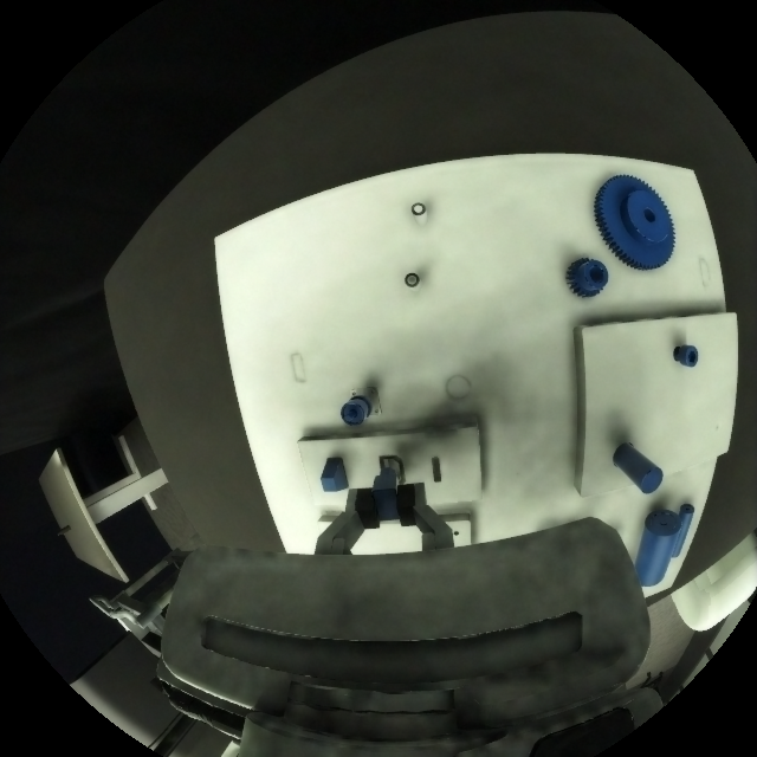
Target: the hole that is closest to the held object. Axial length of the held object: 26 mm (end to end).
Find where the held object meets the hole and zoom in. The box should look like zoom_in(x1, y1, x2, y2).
zoom_in(320, 430, 440, 550)
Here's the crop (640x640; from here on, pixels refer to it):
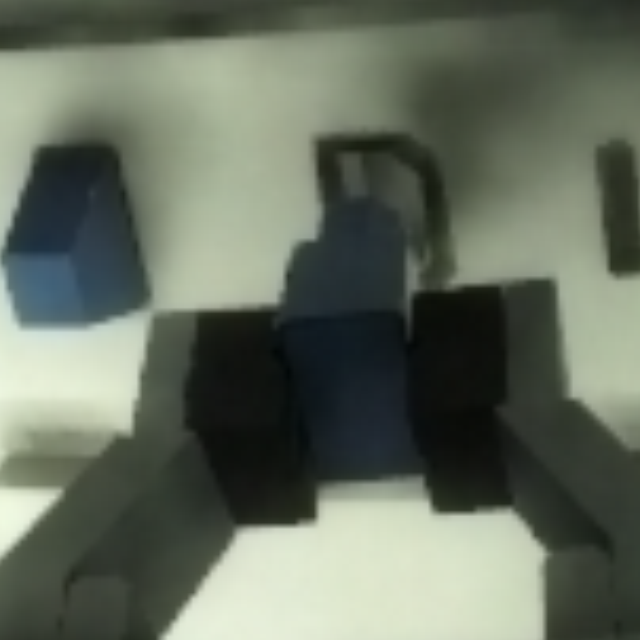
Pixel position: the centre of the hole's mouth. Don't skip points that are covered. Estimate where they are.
(387, 221)
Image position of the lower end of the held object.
(374, 264)
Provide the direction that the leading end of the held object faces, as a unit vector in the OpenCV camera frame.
[0.10, -0.24, 0.97]
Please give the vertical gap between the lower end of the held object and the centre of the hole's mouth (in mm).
10.6 mm
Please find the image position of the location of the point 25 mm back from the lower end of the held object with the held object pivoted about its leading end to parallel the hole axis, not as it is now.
(322, 385)
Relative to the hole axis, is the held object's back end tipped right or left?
right
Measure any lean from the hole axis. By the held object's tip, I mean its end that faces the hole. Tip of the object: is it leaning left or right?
Left.
